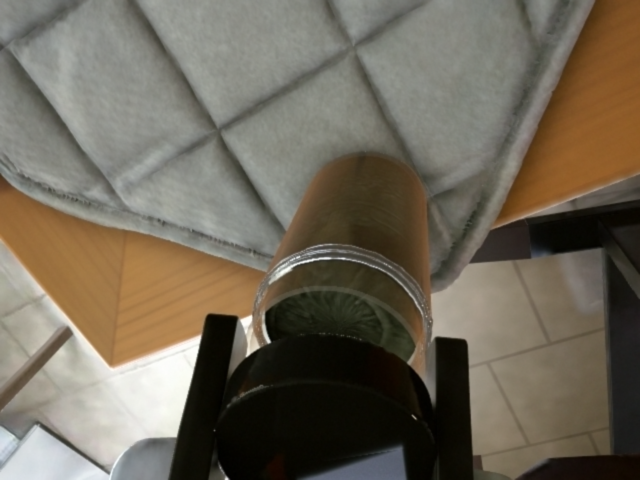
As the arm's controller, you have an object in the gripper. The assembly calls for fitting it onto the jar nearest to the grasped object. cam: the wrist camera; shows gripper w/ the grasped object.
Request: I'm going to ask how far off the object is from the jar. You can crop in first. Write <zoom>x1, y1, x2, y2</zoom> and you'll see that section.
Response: <zoom>180, 130, 530, 480</zoom>
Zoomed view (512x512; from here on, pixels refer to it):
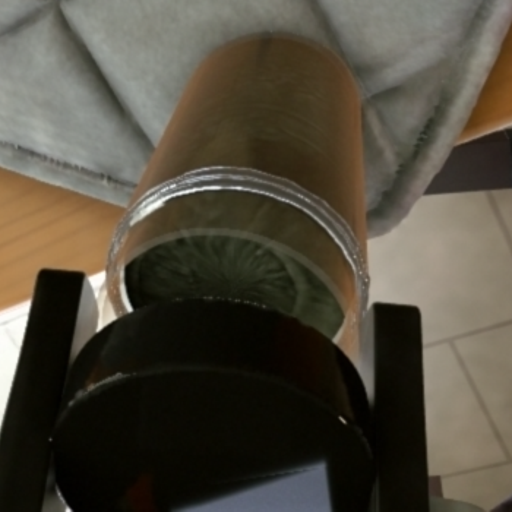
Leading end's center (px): (215, 410)
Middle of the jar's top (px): (223, 340)
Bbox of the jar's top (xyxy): [94, 227, 359, 437]
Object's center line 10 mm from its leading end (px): (210, 468)
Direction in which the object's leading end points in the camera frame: [0.08, -0.52, 0.85]
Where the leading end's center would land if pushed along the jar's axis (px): (220, 385)

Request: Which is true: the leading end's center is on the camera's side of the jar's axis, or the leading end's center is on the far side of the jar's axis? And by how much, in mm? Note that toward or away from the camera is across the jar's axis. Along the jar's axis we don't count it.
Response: Far side, 9 mm

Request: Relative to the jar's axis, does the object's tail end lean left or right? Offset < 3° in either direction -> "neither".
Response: Right

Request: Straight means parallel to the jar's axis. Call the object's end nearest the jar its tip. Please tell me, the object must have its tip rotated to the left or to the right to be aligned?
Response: To the right.

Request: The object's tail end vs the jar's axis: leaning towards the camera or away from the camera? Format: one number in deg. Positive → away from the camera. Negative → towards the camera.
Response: 3

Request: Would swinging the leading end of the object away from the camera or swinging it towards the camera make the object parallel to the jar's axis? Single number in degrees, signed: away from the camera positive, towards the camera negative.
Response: 3
